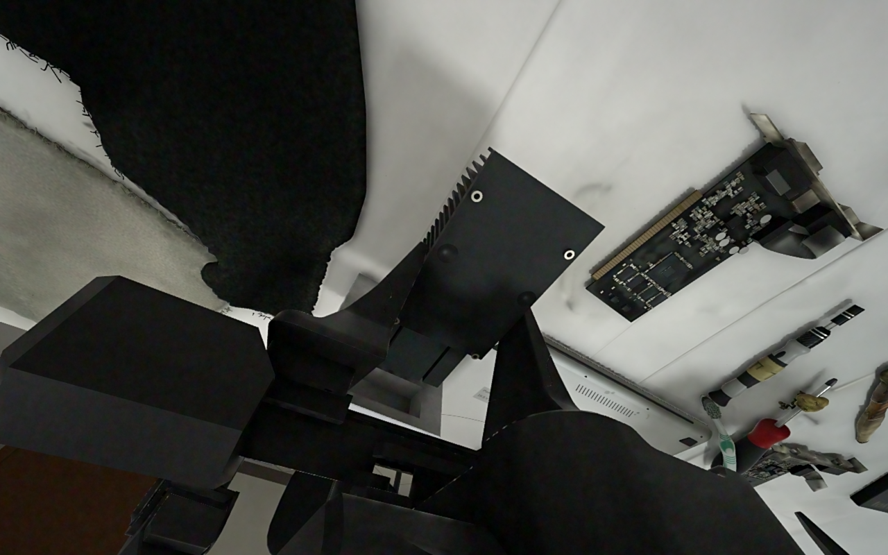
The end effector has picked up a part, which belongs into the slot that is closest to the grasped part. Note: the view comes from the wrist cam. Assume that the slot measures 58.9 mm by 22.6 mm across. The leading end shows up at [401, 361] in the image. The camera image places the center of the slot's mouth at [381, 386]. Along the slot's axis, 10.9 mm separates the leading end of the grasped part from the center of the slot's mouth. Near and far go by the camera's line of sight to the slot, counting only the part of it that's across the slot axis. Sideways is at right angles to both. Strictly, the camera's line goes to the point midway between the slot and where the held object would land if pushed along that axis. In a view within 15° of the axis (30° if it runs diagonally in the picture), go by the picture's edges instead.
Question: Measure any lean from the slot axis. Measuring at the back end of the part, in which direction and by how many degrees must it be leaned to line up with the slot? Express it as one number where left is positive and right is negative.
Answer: -3.5°

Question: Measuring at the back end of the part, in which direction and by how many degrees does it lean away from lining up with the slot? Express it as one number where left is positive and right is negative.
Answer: +3.5°

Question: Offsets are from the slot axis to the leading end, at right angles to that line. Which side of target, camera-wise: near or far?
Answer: Far.

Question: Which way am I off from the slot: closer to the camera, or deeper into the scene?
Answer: Deeper into the scene.

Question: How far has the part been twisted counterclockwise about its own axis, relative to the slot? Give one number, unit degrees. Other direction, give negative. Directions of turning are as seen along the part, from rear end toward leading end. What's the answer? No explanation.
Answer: +1.2

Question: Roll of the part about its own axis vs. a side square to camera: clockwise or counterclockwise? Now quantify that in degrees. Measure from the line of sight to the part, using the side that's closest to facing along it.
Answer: Counterclockwise, 21.2°

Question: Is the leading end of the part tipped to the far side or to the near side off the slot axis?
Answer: Near side

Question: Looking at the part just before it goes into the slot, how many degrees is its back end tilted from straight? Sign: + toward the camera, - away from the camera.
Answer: -2.2°
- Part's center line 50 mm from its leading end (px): [439, 310]
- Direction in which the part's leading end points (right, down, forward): [-0.51, 0.74, 0.44]
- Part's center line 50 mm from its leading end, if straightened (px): [441, 314]
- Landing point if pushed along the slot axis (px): [393, 370]
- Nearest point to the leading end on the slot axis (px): [389, 377]
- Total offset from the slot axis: 16 mm
